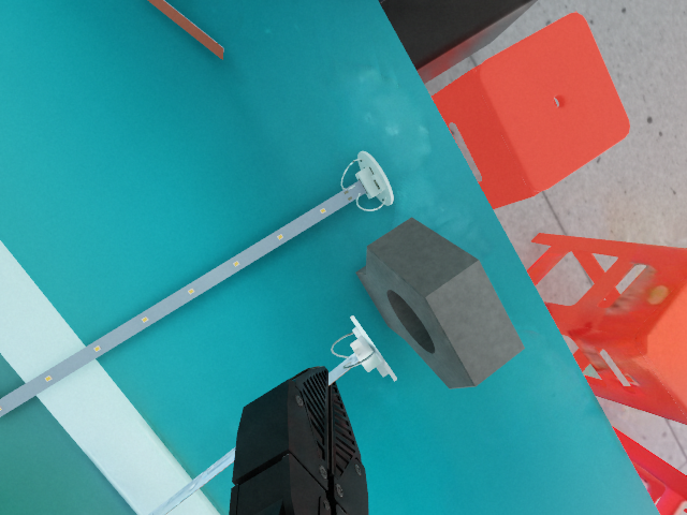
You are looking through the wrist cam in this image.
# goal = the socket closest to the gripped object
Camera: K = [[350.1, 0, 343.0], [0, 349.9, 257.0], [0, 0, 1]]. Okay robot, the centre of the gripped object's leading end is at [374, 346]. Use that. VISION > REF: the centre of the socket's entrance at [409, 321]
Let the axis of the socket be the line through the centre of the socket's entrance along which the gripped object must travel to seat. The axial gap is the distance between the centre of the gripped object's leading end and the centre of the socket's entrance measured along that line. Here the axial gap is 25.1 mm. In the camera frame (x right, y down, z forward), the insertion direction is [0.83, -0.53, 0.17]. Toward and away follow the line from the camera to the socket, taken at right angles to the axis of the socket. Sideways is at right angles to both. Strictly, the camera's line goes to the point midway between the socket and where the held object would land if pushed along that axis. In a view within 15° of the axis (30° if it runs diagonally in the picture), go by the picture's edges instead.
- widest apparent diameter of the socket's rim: 78 px
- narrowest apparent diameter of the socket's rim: 17 px
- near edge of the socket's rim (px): [417, 315]
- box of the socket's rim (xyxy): [386, 289, 434, 353]
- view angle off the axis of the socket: 77.2°
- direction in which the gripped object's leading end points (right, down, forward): [0.82, -0.57, 0.08]
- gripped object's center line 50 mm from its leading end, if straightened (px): [298, 400]
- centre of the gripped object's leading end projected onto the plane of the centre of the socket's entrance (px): [410, 320]

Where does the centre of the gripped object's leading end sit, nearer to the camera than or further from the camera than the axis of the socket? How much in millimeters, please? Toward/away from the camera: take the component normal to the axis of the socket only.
Unclear from this view: somewhere between 8.0 mm nearer and 4.0 mm further. A closer look or another angle would help.

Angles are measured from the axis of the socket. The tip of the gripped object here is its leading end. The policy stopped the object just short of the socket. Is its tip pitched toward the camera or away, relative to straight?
Its tip is pitched toward the camera.

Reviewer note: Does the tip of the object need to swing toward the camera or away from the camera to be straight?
The tip needs to swing 5.6° away from the camera.

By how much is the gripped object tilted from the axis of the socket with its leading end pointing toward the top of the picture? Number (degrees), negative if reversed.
+0.7
